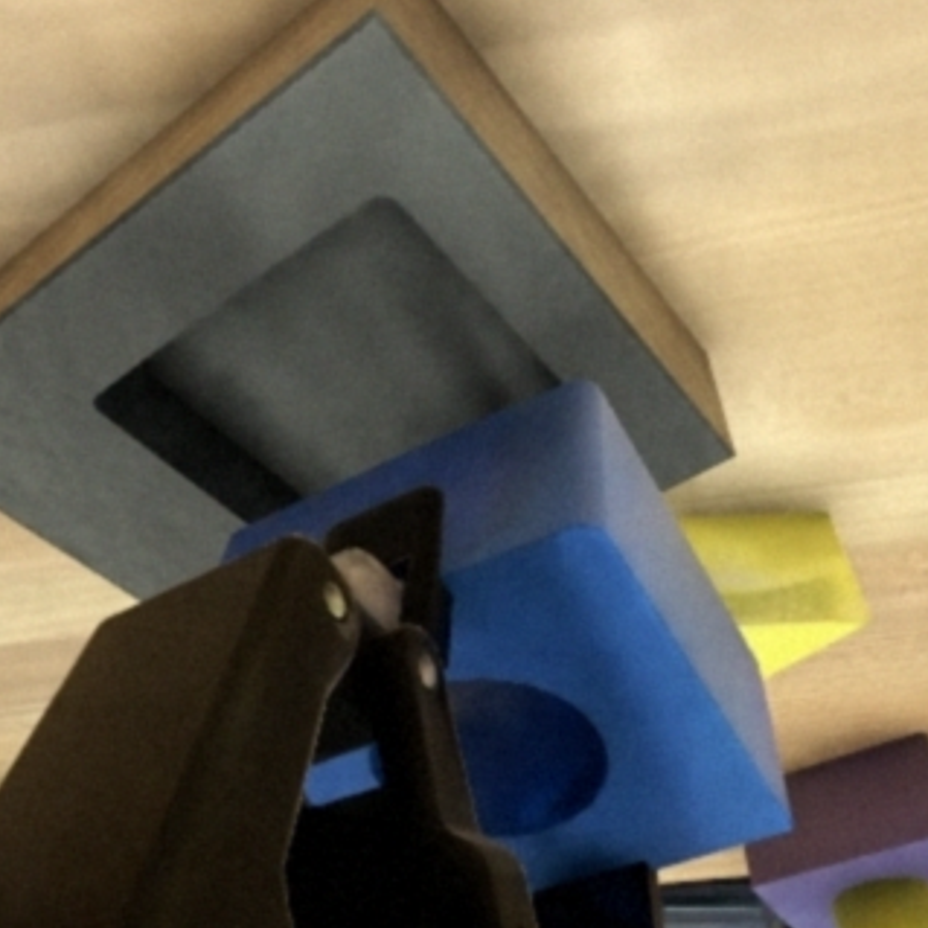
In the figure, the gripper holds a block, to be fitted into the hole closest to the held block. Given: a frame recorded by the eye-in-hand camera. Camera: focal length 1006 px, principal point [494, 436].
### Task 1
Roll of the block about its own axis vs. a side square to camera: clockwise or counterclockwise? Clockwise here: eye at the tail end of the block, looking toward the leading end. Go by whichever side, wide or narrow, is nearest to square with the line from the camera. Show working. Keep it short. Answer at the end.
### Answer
Across its leading end, its midline runs from [336, 663] to [683, 530]
Square to the camera, that would run from [301, 587] to [697, 614]
So it's rolled about 32° counterclockwise
Answer: Counterclockwise
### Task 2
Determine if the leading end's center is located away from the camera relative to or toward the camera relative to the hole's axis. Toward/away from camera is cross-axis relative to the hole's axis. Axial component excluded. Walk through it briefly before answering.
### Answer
Leading end at [499, 600], hole at [363, 429]
Gap along the axis ≈ 35.0 mm
Pushed straight in, it lands at [496, 474]
Its miss has a component of 38.8 px away from the camera
Scale that way ≈ 3.46 px/mm
Offset = 38.8 / 3.46 = 11.2 mm
Answer: Away
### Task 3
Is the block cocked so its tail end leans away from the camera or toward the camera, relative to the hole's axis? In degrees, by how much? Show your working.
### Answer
Leading end at [499, 600]
30 mm back along its center line: [491, 724]
If it were straight, that would be at [502, 740]
The difference has a component of 13.5 px toward the camera
At about 3.31 px/mm, that's 13.5 / 3.31 = 4.1 mm
Its tail end leans asin(4.1 / 30) = 8° that way, so its leading end points away from the camera
Answer: 8 degrees toward
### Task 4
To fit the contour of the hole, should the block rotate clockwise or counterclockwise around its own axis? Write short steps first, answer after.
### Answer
Across its leading end, its midline runs from [336, 663] to [683, 530]
Matched to the hole, that would run from [350, 677] to [671, 512]
So it's rolled about 7° clockwise
Answer: Counterclockwise
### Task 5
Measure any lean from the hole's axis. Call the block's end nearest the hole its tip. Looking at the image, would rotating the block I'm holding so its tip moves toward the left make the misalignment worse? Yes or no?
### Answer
No
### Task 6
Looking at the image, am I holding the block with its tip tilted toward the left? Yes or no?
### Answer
No
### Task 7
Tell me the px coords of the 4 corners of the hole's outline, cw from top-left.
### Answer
[84, 402], [383, 184], [627, 455], [350, 600]
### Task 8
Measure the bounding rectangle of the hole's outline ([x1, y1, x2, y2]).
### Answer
[84, 184, 627, 600]
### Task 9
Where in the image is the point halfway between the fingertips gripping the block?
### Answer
[500, 637]
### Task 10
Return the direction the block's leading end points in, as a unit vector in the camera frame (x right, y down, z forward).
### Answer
[0.05, -0.55, 0.83]
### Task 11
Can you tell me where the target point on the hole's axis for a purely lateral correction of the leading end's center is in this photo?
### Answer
[348, 556]
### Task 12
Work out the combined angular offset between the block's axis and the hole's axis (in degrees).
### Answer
9
